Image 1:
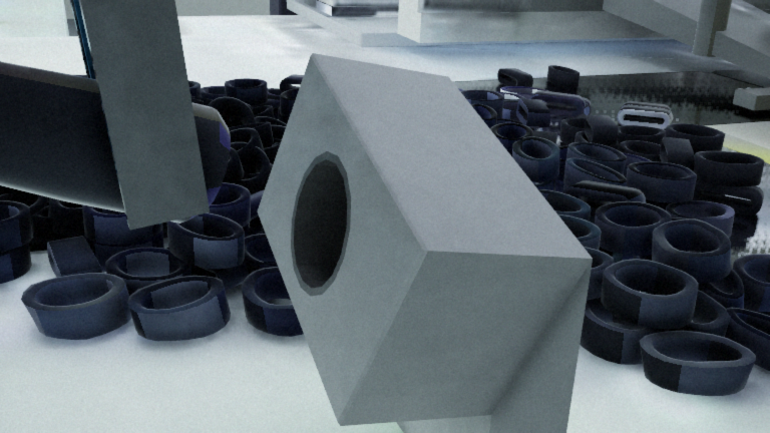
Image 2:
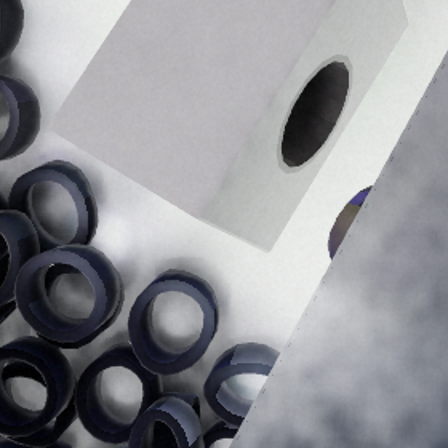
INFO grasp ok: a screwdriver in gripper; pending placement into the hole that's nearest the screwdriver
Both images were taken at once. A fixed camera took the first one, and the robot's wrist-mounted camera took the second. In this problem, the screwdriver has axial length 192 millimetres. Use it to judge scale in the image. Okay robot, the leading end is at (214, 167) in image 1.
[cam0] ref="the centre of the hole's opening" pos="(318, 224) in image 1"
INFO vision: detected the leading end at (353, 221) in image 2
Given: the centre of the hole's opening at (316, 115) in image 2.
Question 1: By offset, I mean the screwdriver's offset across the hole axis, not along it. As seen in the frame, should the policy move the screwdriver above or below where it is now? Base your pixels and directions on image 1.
Below
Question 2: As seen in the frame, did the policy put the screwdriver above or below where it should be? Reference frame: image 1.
Above
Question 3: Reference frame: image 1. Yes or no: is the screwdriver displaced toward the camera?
No
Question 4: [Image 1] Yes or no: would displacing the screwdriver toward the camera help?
Yes
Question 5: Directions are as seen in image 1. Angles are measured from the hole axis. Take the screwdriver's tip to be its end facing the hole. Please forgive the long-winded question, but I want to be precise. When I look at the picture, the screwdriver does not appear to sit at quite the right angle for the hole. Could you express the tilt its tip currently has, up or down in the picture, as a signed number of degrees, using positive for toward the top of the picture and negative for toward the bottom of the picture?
-7°
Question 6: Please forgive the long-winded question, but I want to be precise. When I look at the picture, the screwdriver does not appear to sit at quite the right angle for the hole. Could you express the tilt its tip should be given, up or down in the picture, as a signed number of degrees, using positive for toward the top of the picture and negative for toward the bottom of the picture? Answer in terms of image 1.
+7°
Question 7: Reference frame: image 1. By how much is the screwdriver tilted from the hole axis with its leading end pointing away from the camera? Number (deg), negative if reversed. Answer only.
2
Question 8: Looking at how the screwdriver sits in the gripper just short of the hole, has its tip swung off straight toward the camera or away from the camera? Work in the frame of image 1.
Its tip has swung 2° away from the camera.
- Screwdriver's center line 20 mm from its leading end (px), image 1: (130, 148)
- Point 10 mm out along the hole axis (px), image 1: (279, 221)
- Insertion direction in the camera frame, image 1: [0.87, 0.06, 0.49]
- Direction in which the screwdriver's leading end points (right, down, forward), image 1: [0.84, 0.18, 0.52]
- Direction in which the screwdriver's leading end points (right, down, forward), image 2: [-0.80, -0.48, 0.35]
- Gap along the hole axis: 21.8 mm
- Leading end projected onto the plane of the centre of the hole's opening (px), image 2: (276, 176)
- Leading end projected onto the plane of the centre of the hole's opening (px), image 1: (299, 175)
